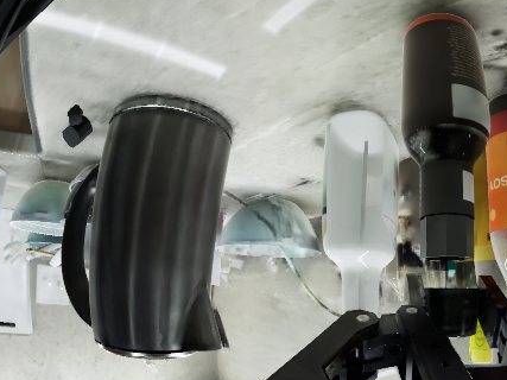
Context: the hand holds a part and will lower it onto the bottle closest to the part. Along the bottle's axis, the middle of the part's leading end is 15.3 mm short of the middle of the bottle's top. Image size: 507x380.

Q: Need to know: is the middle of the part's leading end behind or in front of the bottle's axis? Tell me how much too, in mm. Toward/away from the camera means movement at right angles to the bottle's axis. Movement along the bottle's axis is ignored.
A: Hard to tell from this view: probably between 8.0 mm in front and 20.0 mm behind. A closer look or another angle would help.
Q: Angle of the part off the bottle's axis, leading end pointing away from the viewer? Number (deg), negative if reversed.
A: -1.1
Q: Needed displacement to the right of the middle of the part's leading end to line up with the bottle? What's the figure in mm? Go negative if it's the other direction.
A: +0.2
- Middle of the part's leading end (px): (447, 287)
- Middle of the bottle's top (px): (447, 258)
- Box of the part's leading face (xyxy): [415, 287, 478, 288]
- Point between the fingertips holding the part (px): (447, 292)
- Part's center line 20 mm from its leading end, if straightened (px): (446, 325)
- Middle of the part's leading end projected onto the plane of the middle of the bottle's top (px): (446, 258)
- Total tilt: 1.2°
